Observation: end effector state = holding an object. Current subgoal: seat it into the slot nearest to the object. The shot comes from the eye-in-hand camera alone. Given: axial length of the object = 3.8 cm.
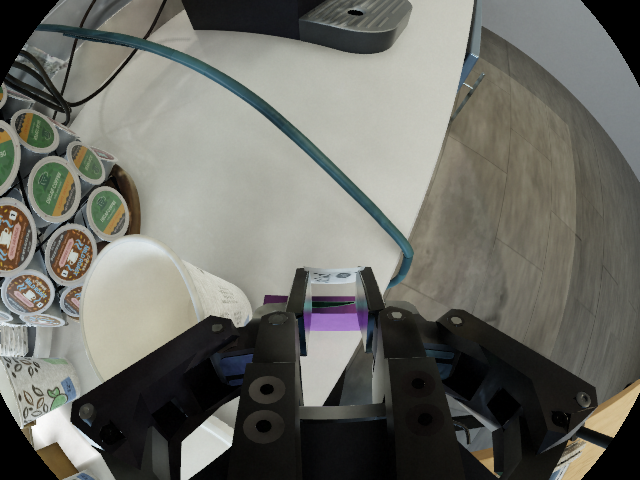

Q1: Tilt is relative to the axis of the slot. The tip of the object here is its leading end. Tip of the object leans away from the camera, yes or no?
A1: Yes

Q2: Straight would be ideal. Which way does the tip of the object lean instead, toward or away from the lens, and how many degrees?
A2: Away from the lens, 24.1°

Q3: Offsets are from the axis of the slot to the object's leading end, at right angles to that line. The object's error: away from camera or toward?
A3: Away from the camera.

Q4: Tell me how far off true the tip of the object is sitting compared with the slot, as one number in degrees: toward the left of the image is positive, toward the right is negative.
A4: 1.7°

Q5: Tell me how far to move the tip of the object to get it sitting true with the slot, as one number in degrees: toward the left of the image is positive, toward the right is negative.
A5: -1.7°

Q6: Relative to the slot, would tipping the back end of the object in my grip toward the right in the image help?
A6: No
